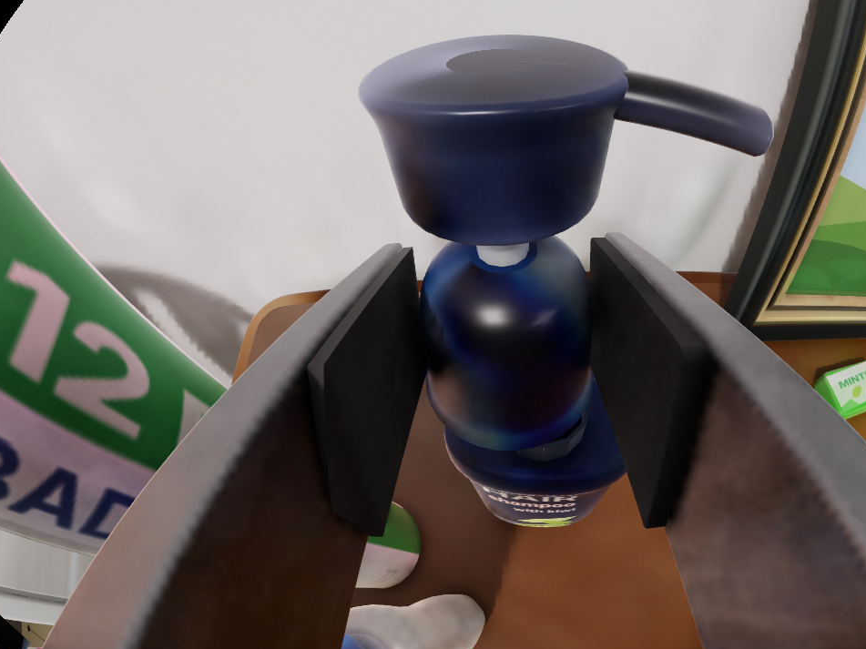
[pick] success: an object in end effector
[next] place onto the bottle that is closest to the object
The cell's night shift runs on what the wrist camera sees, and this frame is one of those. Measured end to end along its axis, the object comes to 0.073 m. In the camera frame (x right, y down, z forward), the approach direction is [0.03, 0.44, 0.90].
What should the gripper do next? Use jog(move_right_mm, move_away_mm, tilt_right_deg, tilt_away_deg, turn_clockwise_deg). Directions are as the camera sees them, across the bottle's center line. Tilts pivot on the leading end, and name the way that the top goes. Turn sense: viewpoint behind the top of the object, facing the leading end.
jog(9.2, 7.8, -2, -5, 0)
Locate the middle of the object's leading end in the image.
[509, 371]
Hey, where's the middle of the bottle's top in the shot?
[543, 401]
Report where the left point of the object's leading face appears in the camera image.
[425, 373]
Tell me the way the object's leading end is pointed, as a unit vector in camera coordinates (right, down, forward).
[0.01, 0.52, 0.85]
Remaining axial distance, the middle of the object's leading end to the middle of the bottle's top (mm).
38.4 mm
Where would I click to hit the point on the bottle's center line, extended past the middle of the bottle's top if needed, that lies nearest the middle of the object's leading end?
[545, 342]
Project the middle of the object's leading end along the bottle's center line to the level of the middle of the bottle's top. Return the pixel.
[516, 425]
